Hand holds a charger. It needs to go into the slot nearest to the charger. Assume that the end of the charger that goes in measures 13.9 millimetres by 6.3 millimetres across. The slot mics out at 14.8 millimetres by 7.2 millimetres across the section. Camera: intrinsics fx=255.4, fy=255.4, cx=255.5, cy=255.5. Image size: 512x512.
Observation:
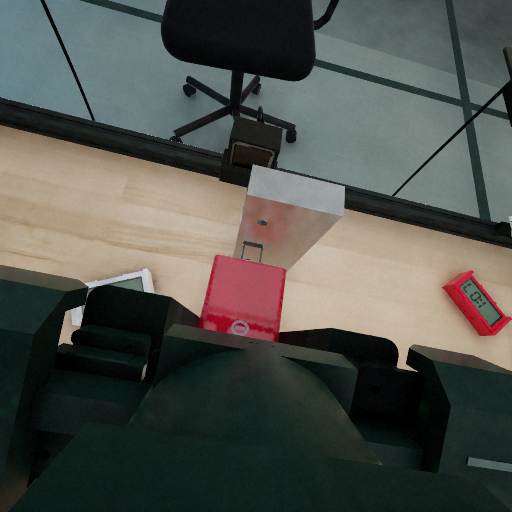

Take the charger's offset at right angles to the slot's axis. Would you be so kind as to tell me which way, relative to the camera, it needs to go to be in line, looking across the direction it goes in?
Away from the camera
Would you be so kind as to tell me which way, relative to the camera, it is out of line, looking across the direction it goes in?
Toward the camera
